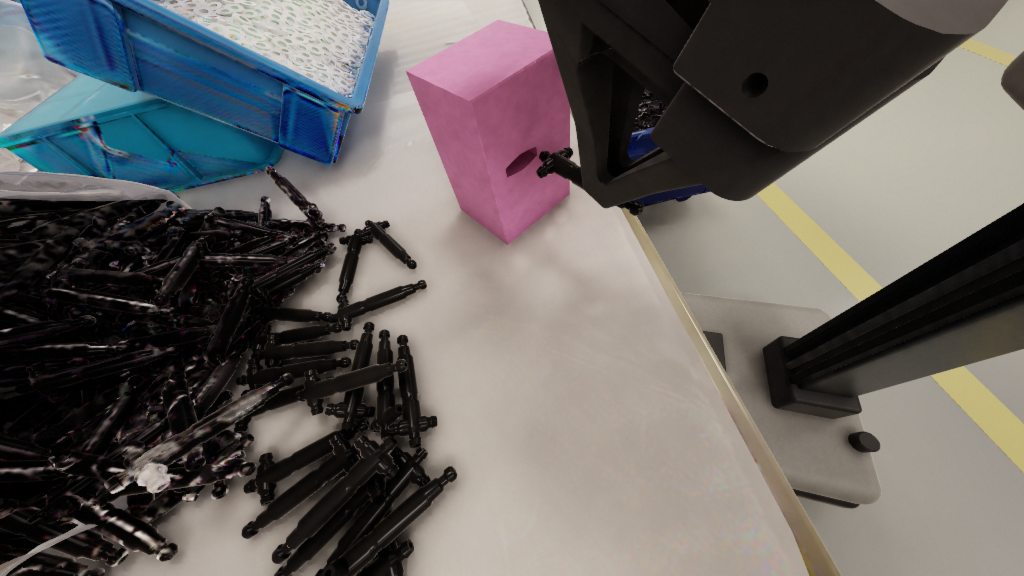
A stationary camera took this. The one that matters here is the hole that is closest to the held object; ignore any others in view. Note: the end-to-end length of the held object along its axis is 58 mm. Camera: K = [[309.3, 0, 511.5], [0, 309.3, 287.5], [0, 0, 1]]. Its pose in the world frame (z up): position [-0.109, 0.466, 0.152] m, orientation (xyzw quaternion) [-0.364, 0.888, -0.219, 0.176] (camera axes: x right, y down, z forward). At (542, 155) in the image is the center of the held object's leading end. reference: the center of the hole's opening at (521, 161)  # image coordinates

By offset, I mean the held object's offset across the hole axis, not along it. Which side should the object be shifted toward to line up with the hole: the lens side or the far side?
the lens side
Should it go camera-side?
Yes.
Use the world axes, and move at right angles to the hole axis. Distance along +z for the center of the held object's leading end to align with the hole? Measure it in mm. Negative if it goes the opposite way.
-3.7
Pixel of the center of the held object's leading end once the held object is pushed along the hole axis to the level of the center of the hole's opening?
(530, 148)
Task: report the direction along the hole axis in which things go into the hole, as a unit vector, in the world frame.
[1.00, 0.00, 0.00]
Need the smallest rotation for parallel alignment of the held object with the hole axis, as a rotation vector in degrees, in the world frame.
[0, 2, 1]
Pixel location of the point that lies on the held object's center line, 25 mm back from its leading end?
(580, 176)
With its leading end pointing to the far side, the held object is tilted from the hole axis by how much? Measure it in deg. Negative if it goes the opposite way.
-1
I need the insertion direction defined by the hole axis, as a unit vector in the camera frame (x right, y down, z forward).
[-0.67, -0.57, 0.47]
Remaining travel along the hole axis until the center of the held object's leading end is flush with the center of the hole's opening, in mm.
8.7 mm
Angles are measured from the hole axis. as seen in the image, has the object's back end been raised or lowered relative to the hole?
it's been lowered.
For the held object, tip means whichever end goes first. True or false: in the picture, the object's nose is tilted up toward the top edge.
True
